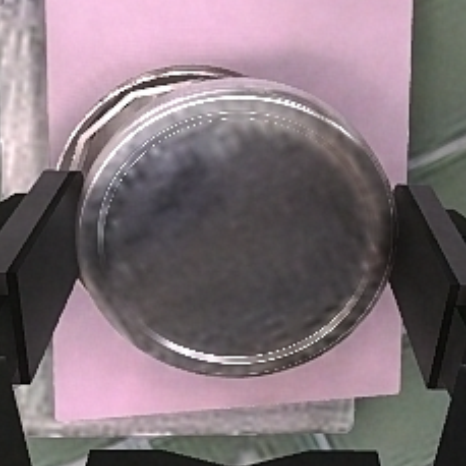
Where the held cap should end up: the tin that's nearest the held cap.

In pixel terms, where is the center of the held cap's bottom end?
(239, 226)

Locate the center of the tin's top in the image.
(192, 209)

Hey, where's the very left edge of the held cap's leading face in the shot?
(84, 203)

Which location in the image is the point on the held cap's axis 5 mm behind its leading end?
(239, 237)

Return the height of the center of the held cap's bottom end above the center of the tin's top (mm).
9 mm

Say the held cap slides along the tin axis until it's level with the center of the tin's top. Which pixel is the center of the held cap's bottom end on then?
(240, 216)

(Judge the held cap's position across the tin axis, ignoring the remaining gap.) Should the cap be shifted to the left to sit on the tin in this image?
Yes

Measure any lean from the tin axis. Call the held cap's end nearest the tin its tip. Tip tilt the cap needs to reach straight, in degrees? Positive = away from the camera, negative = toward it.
+9.2°

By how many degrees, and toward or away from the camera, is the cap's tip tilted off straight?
9.2 degrees, toward the camera.
